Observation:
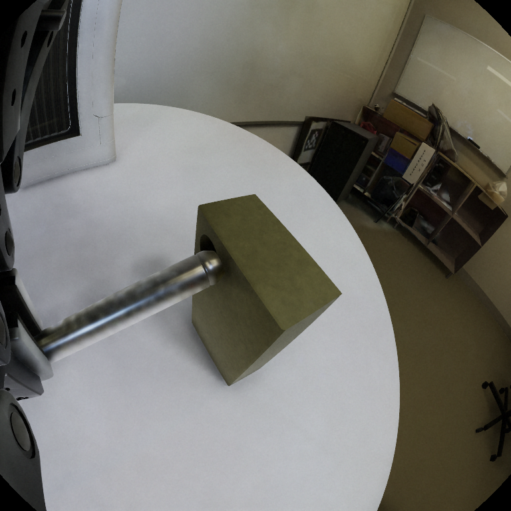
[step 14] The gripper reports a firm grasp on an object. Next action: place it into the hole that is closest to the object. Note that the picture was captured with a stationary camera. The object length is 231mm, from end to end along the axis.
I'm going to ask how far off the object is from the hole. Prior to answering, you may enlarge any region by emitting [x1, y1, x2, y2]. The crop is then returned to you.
[120, 140, 300, 320]
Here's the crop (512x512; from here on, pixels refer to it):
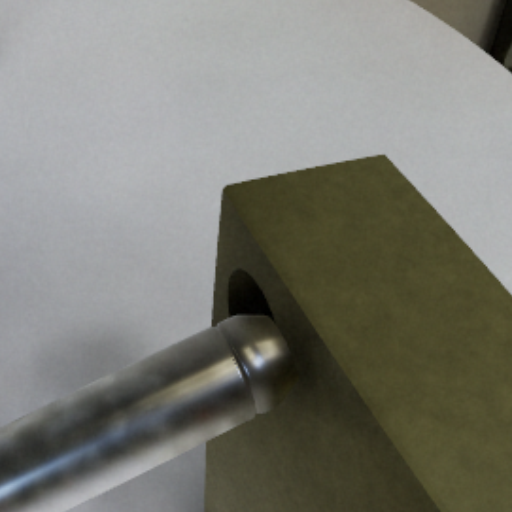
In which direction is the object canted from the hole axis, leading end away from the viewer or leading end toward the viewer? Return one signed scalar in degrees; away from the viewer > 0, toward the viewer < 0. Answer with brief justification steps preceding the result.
If it were straight, the object would be seen about 68° from end-on
It's seen about 76° from end-on
Its back end leans 76 - 68 = 8° away from the viewer, so its leading end points toward the viewer
=> -8
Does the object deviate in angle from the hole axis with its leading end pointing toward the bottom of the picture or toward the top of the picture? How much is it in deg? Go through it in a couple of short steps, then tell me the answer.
Leading end at (289, 346)
20 mm back along its center line: (120, 420)
If it were straight, that would be at (115, 406)
The difference has a component of 16.2 px toward the bottom of the picture
At about 9.89 px/mm, that's 16.2 / 9.89 = 1.6 mm
Its back end leans asin(1.6 / 20) = 5° that way, so its leading end points toward the top of the picture
=> Up, 5°
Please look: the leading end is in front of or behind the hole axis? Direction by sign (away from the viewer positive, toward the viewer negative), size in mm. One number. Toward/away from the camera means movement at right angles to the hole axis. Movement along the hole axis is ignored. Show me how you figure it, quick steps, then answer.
Leading end at (289, 346), hole at (253, 330)
Gap along the axis ≈ 0.3 mm
Pushed straight in, it lands at (291, 345)
Its miss has a component of 32.0 px toward the viewer
Scale that way ≈ 3.08 px/mm
Offset = 32.0 / 3.08 = 10.4 mm
=> -10.4
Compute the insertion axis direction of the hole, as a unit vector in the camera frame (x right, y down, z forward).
[0.81, -0.29, 0.51]
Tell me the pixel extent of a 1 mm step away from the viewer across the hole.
2.7
